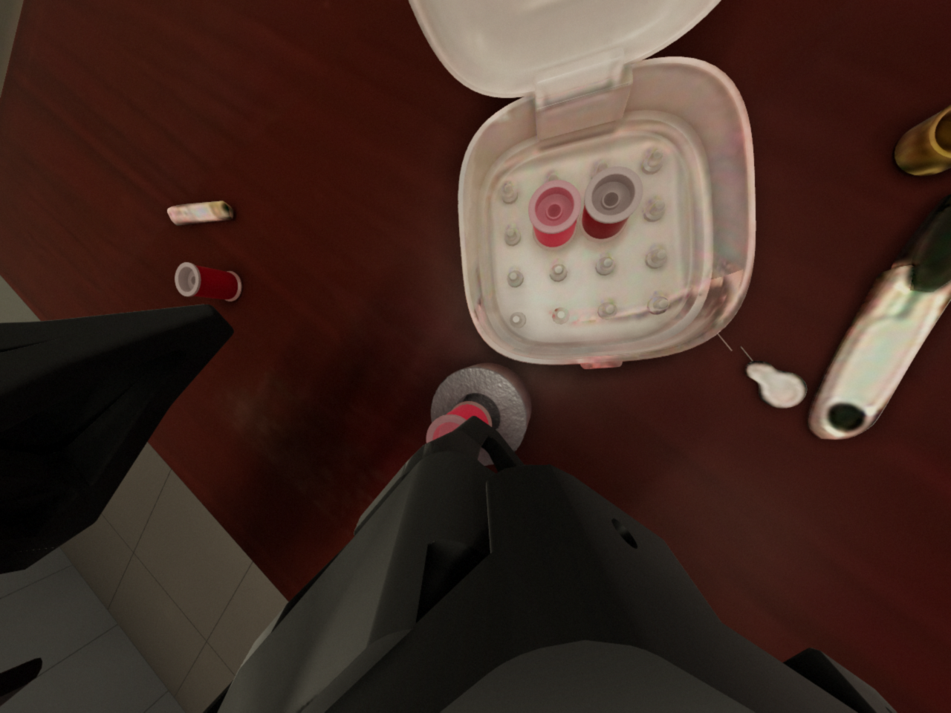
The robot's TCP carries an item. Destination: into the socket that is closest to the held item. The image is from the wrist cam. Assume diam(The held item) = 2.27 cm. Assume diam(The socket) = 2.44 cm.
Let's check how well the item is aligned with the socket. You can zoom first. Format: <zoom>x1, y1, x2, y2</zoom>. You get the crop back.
<zoom>420, 380, 530, 490</zoom>
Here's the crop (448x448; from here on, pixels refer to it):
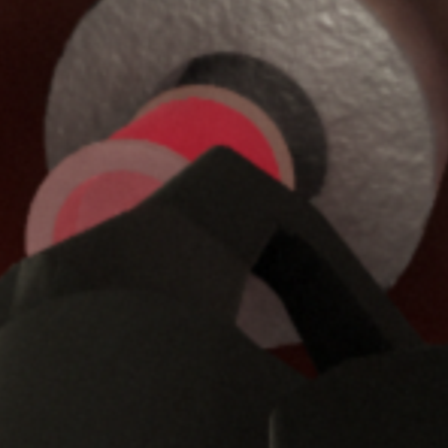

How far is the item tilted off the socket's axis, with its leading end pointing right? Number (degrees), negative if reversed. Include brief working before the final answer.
Leading end at (205, 174)
10 mm back along its center line: (181, 198)
If it were straight, that would be at (181, 198)
The difference has a component of 0.2 px left
At about 8.3 px/mm, that's 0.2 / 8.3 = 0.0 mm
Its back end leans asin(0.0 / 10) = 0° that way
So: 0

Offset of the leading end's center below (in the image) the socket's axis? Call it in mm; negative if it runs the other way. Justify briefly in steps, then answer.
Leading end at (205, 174), socket at (230, 149)
Gap along the axis ≈ 1.6 mm
Pushed straight in, it lands at (209, 170)
Its miss has a component of 22.6 px down in the image
Scale that way ≈ 7.92 px/mm
Offset = 22.6 / 7.92 = 2.9 mm
So: +2.9

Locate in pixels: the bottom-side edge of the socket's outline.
(230, 246)

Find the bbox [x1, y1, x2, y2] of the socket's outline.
[138, 52, 326, 246]

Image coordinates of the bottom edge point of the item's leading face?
(206, 264)

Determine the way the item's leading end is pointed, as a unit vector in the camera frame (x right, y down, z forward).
[0.27, -0.06, 0.96]
